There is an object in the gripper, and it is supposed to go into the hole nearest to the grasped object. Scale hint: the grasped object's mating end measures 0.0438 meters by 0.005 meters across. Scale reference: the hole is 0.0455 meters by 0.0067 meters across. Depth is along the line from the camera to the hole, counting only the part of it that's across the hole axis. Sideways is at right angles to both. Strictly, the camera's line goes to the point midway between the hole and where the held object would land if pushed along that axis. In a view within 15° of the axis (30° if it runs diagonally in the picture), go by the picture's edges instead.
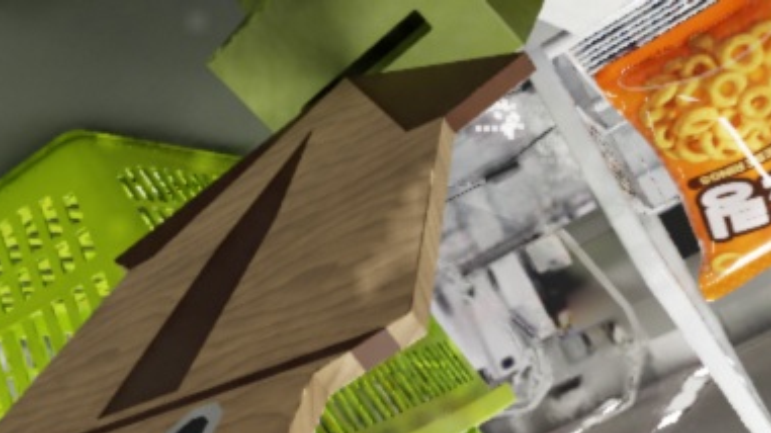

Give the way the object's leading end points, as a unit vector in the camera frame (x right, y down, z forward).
[0.39, -0.66, 0.64]
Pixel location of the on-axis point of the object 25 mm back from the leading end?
(319, 134)
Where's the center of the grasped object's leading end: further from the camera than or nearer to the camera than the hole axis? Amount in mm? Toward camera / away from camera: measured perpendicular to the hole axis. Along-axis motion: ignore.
4.0 mm further
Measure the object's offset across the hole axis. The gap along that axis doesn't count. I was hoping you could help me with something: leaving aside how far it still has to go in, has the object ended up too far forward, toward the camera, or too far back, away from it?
back
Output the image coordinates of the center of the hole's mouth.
(362, 71)
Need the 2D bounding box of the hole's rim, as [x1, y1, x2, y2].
[298, 8, 433, 127]
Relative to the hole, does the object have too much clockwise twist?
Yes.
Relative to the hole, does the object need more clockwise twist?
No.
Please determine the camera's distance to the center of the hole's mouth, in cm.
30.5 cm
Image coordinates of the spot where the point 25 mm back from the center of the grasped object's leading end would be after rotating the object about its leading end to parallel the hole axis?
(320, 132)
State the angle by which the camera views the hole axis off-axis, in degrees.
32
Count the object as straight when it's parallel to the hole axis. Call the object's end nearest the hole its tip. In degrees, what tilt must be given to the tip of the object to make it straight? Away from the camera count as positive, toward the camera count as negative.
+2°
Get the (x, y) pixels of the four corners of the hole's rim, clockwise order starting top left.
(298, 110), (415, 8), (433, 28), (314, 127)
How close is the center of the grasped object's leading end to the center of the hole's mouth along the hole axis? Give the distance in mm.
2.2 mm
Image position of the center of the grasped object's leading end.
(350, 85)
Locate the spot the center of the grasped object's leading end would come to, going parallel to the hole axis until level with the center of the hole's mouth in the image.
(353, 81)
